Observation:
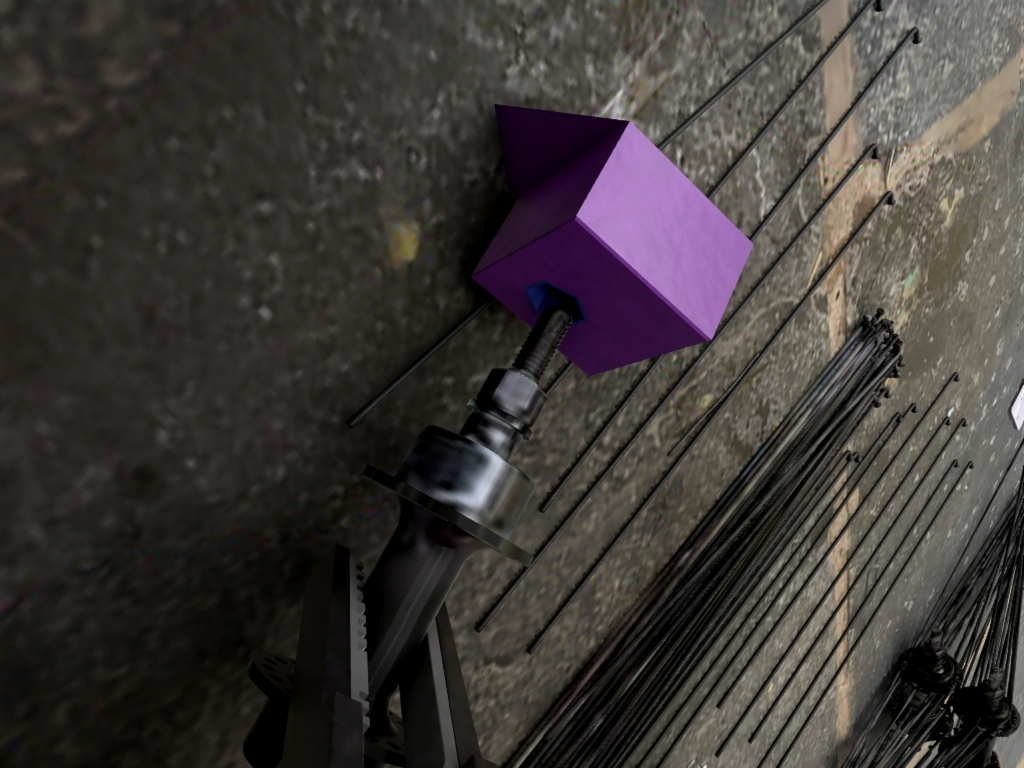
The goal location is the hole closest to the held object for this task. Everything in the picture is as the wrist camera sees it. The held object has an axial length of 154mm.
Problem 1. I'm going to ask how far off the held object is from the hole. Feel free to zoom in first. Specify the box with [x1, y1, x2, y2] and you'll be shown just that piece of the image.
[410, 260, 680, 530]
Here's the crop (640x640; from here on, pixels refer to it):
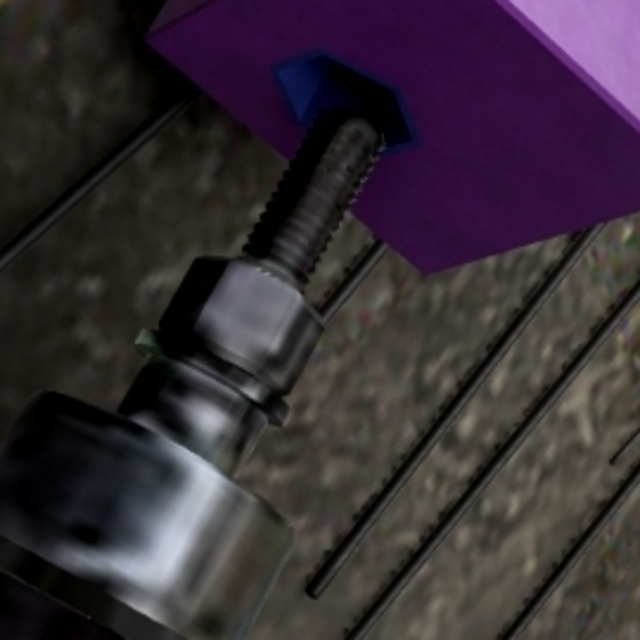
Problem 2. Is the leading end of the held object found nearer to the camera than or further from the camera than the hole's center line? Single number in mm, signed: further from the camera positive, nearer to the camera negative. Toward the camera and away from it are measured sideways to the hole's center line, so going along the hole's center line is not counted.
-2
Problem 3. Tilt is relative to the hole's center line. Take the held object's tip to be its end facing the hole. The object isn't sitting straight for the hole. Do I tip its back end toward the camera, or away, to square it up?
Toward
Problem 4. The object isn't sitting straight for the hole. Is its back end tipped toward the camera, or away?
Away
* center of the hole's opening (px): (344, 105)
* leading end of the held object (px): (355, 120)
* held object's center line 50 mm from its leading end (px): (107, 568)
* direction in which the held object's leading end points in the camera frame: [0.48, -0.86, 0.19]
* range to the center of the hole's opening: 21.0 cm
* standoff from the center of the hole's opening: 2 mm
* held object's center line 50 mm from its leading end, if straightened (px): (123, 548)
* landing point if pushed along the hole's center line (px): (364, 104)
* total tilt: 15°
